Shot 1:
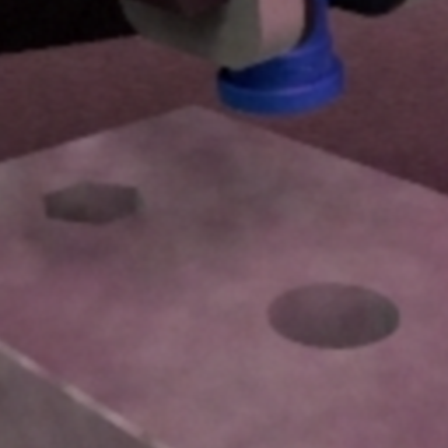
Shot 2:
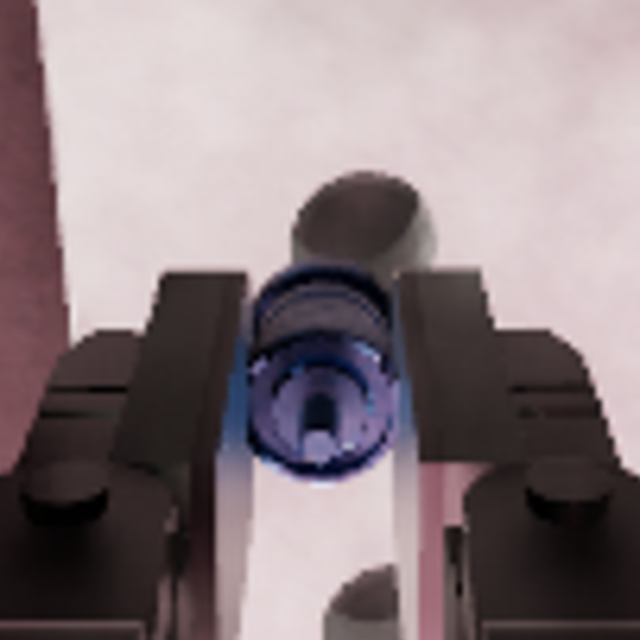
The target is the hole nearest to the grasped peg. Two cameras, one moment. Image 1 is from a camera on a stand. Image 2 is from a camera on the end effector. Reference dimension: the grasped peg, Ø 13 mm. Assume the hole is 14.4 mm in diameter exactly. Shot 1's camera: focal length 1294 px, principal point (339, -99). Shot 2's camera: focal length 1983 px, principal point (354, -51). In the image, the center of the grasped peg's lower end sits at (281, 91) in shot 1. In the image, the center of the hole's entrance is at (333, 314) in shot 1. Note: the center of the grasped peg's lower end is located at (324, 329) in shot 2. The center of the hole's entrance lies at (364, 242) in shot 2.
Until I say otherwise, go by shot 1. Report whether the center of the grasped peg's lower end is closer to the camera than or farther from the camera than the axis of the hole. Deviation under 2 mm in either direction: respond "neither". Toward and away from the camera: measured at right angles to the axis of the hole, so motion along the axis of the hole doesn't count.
closer

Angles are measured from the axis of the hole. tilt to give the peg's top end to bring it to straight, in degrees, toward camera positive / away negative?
-4°

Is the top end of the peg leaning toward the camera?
Yes

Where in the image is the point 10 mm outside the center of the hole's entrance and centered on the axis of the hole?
(336, 226)

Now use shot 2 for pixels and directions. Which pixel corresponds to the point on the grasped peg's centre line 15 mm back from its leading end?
(320, 404)

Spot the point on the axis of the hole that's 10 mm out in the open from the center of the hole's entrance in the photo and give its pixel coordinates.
(376, 281)

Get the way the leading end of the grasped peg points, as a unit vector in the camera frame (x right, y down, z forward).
[0.00, -0.19, 0.98]

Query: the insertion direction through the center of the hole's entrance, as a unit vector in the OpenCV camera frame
[-0.11, -0.21, 0.97]

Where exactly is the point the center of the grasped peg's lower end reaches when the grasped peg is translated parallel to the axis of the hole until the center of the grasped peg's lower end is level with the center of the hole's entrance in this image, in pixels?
(298, 223)

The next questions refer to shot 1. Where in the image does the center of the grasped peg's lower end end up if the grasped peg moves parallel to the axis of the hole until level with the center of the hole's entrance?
(275, 326)

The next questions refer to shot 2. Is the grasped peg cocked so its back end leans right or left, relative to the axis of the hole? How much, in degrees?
6° left

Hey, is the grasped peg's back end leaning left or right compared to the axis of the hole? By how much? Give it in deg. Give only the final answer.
6° left
